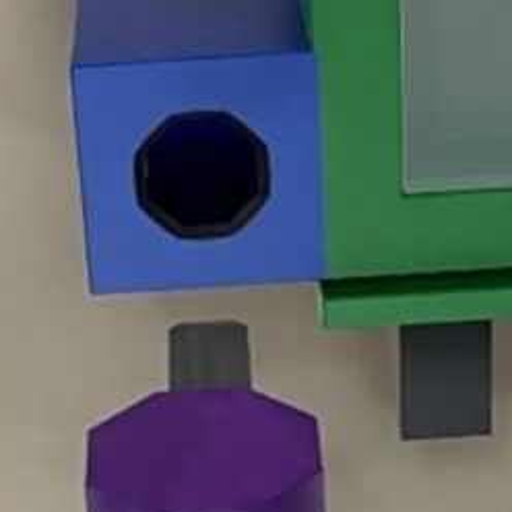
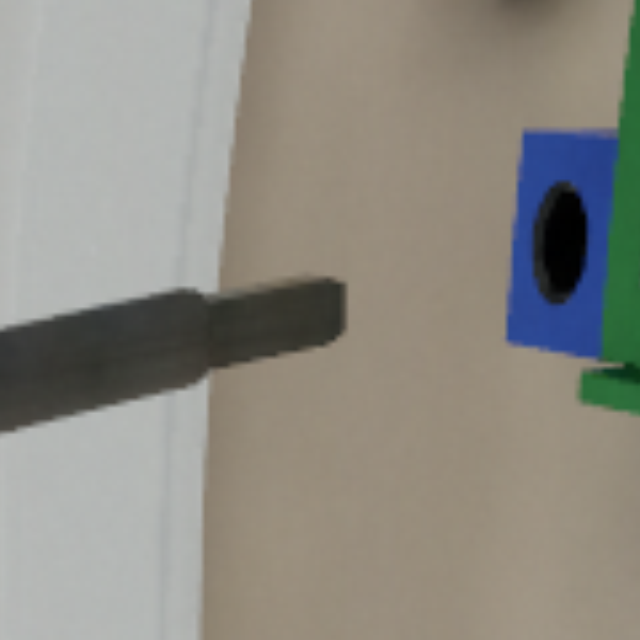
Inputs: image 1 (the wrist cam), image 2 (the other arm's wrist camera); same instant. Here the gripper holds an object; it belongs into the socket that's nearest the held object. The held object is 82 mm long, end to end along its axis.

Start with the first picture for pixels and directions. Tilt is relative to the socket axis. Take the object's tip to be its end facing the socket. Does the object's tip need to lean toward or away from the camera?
It needs to lean away from the camera.
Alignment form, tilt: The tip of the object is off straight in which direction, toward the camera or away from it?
The tip is off straight by 4° toward the camera.
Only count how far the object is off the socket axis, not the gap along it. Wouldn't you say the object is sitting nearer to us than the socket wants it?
No
